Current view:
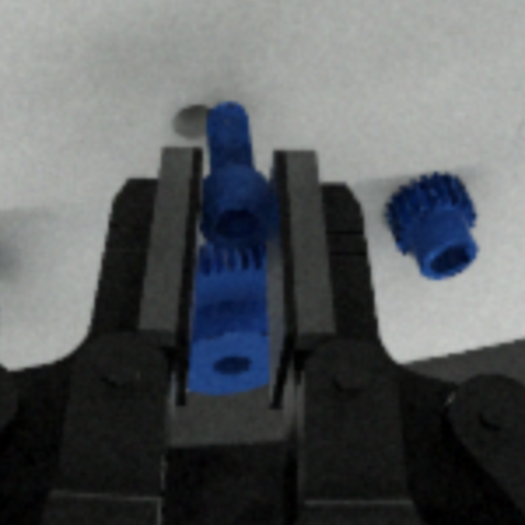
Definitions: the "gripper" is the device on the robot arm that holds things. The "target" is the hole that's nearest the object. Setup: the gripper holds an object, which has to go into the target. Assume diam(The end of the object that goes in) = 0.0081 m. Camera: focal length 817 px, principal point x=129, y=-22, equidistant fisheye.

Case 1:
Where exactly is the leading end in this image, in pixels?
x=227, y=118
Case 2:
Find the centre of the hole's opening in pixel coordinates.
x=195, y=122
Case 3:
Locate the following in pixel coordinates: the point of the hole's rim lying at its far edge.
x=199, y=138
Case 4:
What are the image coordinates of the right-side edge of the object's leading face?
x=248, y=115
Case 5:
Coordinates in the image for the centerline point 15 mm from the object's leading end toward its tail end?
x=231, y=170
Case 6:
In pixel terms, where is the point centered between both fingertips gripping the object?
x=236, y=216
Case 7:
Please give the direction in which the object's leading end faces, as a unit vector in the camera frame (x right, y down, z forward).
[0.04, -0.47, 0.88]
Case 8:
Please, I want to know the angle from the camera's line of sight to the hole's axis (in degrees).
43°
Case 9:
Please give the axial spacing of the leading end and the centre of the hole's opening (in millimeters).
3.8 mm
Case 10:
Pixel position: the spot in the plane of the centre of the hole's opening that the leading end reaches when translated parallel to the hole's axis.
x=224, y=105
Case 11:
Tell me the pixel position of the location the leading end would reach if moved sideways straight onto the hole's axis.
x=198, y=135
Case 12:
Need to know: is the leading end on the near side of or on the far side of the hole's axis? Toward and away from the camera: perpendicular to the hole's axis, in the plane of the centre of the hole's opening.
near side
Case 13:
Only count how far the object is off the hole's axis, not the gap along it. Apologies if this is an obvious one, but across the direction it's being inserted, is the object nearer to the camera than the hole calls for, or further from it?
nearer
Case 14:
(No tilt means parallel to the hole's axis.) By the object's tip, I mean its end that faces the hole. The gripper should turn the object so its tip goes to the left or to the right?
So the tip goes to the left.
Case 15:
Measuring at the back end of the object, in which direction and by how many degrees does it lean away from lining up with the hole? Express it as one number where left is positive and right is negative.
+5°
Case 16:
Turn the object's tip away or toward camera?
toward
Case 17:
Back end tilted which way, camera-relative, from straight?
Toward the camera.
